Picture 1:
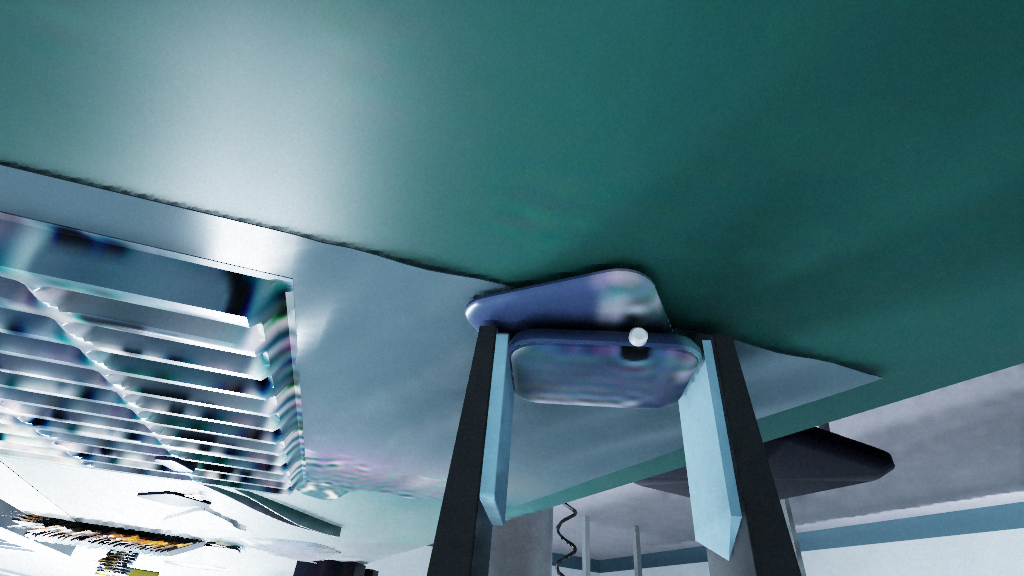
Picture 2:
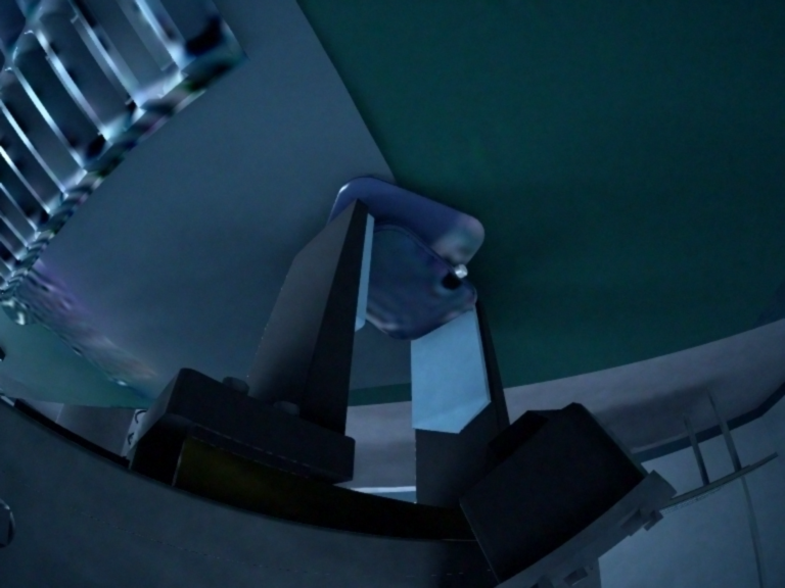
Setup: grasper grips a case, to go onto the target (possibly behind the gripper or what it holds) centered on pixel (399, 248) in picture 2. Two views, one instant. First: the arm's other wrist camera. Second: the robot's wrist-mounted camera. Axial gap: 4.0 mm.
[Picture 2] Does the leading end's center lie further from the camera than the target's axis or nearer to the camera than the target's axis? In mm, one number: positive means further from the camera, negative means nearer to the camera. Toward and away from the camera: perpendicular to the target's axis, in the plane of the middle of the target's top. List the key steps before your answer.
Picture 2: leading end at [401, 279], target at [399, 248]
Picture 1: leading end at [599, 358], target at [570, 331]
Let g be the gap along the axis, d the offset away from picture 2's camera, and s the offset to the right in picture 2
s ≈ 0.8 mm
In picture 2 it looks 10.1 mm out along the axis: 0.63 g + 0.78 d = 10.1
In picture 1 it looks 7.4 mm across the axis (right is positive): 0.7 d + 0.71 s = 7.4
Solving: g = 3.9 mm, d = 9.8 mm
Final answer: 9.8

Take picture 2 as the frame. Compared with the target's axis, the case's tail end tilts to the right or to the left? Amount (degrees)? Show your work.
Leading end at [401, 279]
10 mm back along its center line: [401, 303]
If it were straight, that would be at [402, 303]
The difference has a component of 0.5 px to the left
At about 3.35 px/mm, that's 0.5 / 3.35 = 0.1 mm
Its tail end leans asin(0.1 / 10) = 1° that way, so its leading end points to the right
Final answer: Left, 1°
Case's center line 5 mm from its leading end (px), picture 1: [599, 376]
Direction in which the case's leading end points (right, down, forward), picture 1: [0.08, -0.82, 0.57]
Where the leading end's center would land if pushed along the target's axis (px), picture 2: [401, 271]
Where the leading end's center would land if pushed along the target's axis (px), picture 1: [598, 344]
